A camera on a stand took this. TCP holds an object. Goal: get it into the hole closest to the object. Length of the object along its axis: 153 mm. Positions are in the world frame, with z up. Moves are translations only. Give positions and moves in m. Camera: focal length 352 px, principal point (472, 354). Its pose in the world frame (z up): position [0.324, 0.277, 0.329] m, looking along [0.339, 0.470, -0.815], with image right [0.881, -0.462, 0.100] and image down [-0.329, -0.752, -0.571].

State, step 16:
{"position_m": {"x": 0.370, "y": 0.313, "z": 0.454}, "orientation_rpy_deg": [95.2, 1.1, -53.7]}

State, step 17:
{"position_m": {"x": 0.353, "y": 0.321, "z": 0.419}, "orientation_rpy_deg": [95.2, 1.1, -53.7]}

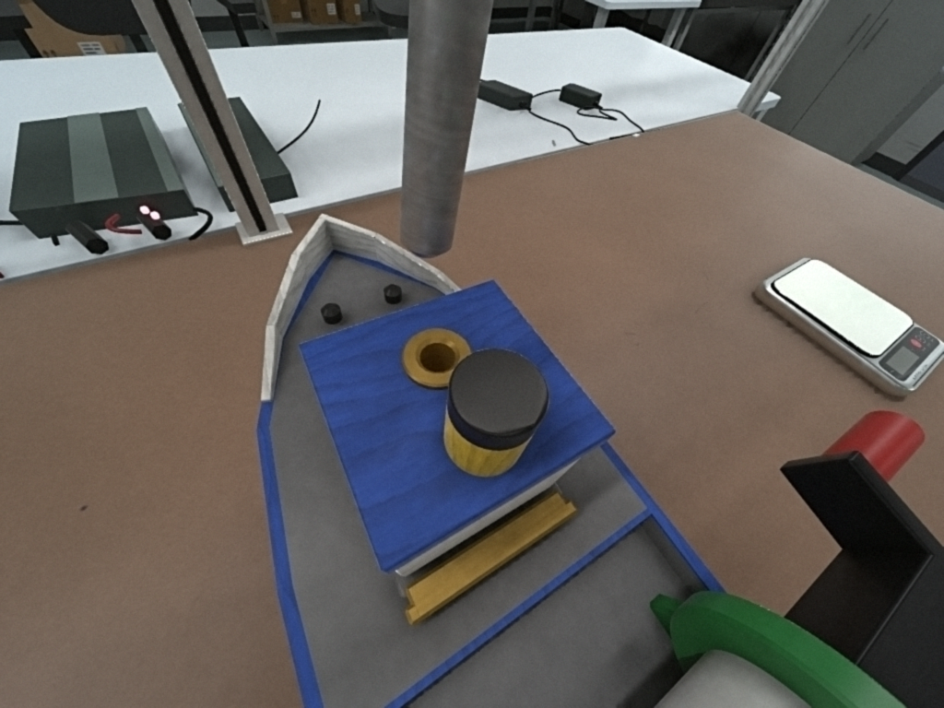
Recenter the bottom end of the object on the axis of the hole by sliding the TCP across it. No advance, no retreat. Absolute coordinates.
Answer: {"x": 0.357, "y": 0.323, "z": 0.419}
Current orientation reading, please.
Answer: [95.2, 1.1, -53.7]
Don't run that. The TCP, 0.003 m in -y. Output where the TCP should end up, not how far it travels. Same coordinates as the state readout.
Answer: {"x": 0.353, "y": 0.318, "z": 0.419}
